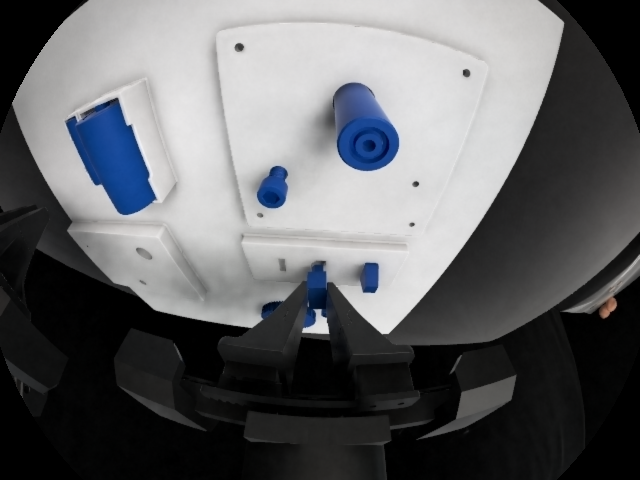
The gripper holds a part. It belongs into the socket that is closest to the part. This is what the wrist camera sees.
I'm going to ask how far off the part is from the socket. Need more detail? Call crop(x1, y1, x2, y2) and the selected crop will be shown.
crop(270, 230, 370, 330)
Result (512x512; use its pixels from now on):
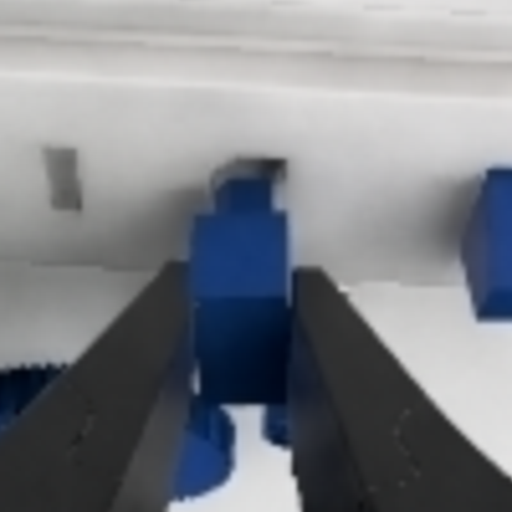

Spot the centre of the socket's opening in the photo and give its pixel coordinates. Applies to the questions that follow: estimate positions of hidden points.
(247, 195)

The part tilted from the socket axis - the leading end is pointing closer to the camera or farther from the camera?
farther

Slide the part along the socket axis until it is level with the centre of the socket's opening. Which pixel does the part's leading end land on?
(249, 195)

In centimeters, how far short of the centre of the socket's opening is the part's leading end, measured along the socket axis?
0.44 cm

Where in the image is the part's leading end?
(248, 221)

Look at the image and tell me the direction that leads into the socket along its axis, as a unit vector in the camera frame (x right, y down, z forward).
[0.03, -0.76, 0.65]

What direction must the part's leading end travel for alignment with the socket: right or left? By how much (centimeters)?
0.02 cm left

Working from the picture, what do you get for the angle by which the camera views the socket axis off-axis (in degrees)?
57
